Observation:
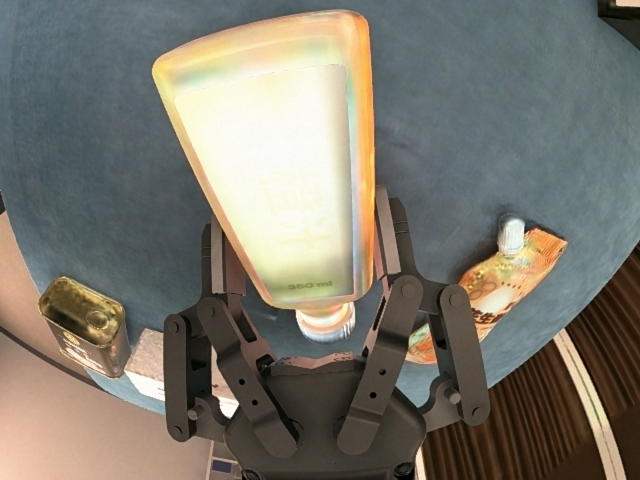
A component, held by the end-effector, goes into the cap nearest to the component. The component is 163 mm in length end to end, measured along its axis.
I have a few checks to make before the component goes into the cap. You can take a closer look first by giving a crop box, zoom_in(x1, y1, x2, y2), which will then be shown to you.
zoom_in(180, 90, 430, 340)
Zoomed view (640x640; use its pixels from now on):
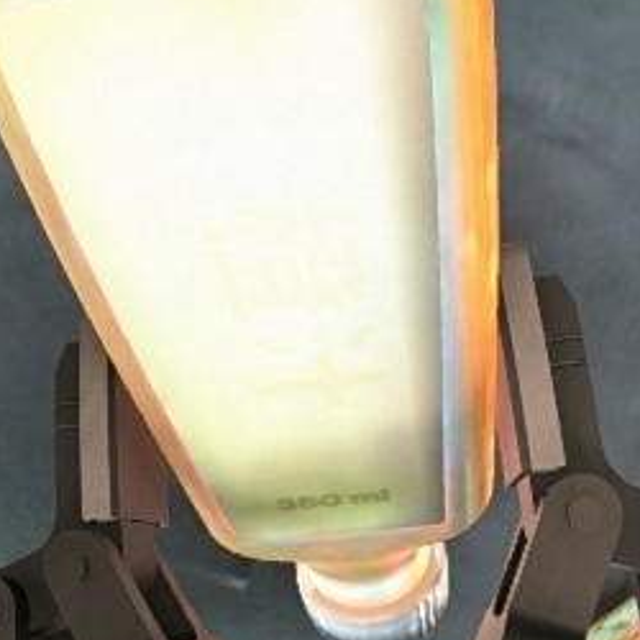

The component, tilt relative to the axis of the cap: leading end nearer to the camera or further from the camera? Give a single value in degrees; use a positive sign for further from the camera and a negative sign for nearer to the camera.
+12

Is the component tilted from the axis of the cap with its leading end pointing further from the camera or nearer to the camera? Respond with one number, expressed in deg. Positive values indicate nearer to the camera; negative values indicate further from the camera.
-12

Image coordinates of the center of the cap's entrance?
(370,560)

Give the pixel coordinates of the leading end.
(366,550)

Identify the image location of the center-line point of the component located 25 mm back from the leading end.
(354,501)

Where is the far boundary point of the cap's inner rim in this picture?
(360,510)

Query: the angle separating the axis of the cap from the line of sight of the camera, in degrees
39

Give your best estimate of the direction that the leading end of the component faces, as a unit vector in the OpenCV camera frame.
[0.13, 0.65, 0.75]

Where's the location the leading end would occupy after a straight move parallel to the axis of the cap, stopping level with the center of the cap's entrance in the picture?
(368,560)

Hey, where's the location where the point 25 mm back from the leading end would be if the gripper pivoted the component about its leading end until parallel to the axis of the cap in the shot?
(353,484)

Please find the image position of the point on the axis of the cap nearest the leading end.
(368,550)
